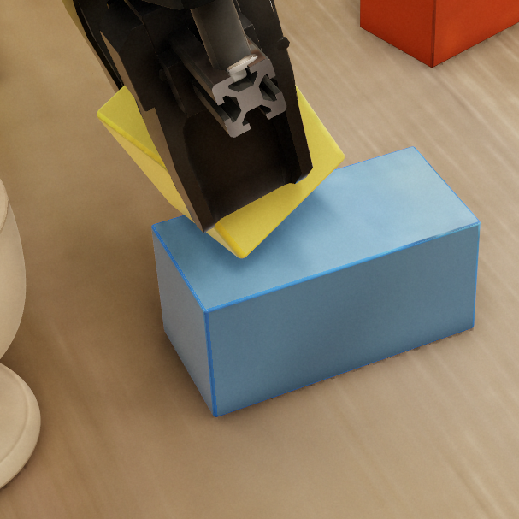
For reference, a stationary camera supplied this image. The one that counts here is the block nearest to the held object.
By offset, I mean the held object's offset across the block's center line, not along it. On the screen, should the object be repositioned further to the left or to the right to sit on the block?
It should be repositioned further to the right.
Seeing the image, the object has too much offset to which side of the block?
The left
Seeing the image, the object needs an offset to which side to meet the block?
The right
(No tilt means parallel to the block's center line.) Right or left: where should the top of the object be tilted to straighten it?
right
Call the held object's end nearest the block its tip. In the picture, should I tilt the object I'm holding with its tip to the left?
Yes
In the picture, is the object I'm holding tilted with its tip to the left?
No
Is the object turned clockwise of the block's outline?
No.
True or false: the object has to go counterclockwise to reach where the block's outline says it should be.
False.
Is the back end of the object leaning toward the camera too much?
Yes
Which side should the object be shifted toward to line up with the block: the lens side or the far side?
the lens side
